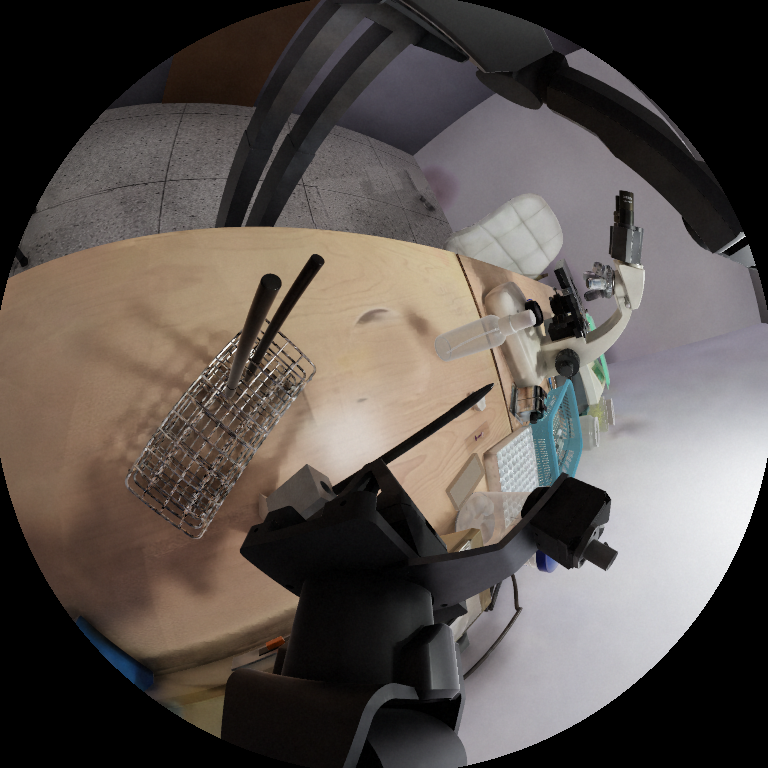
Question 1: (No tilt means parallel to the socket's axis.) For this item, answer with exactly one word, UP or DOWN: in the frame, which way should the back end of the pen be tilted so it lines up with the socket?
UP
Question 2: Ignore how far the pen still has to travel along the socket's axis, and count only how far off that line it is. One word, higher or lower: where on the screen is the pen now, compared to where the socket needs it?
lower
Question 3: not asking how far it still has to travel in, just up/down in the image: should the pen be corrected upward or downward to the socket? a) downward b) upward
b
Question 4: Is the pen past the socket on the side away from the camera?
Yes
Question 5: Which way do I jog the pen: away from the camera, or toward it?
toward
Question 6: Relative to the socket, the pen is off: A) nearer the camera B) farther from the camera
B
